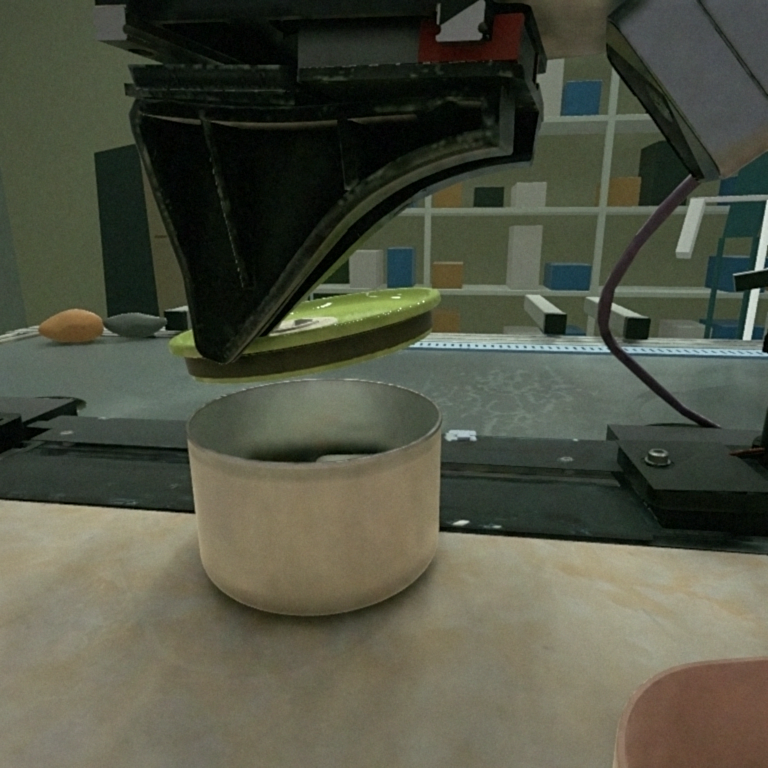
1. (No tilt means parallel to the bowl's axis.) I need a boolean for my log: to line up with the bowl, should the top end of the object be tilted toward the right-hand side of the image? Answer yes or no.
yes

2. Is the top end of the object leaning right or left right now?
Left

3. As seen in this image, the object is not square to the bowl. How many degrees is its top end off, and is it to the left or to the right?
10 degrees, to the left

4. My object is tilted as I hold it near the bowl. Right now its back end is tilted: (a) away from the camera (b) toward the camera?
a

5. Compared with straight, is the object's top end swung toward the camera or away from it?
The top end is swung away from the camera.

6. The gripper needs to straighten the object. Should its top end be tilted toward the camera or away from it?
toward
